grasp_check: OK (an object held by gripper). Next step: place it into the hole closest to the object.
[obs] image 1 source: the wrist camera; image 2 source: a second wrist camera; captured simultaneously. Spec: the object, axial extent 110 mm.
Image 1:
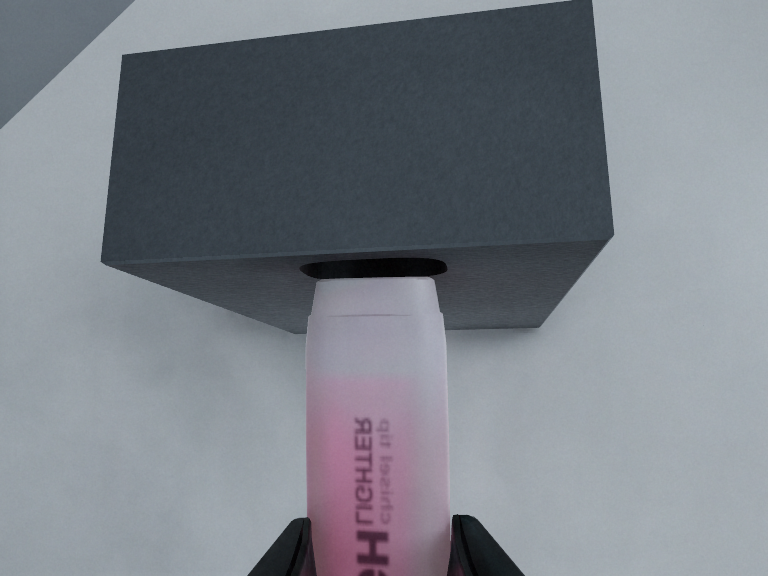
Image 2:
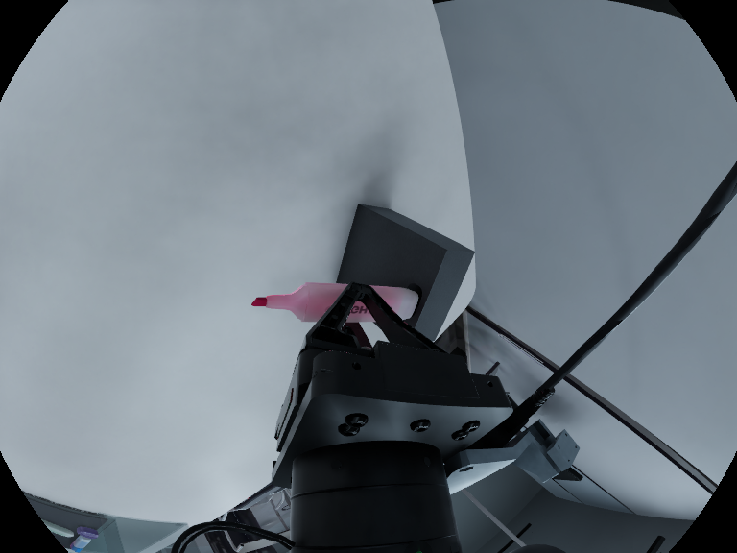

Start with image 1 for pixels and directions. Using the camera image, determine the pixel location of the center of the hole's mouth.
[373, 269]

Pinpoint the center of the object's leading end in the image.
[375, 278]

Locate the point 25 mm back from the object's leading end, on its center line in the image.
[377, 422]

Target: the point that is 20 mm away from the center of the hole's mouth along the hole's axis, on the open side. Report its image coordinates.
[373, 382]

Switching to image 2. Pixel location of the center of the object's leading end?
[411, 304]

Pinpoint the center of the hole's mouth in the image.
[410, 300]

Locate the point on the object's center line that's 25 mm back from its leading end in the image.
[383, 304]

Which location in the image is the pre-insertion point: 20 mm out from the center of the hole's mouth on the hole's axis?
[391, 303]

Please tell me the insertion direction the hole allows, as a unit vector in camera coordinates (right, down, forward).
[0.75, -0.04, 0.66]

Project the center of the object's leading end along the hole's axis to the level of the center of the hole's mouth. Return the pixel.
[413, 304]

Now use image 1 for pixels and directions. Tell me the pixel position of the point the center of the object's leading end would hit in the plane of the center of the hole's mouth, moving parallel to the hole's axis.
[375, 264]

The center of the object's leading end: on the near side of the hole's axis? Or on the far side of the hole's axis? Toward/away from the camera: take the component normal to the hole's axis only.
near side

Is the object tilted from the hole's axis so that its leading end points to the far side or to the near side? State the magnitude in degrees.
11° to the near side

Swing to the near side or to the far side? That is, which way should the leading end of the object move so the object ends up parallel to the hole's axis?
far side

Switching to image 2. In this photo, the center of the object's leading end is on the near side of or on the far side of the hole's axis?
near side

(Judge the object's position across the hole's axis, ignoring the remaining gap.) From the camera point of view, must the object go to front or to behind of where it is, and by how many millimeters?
To behind, 2 mm
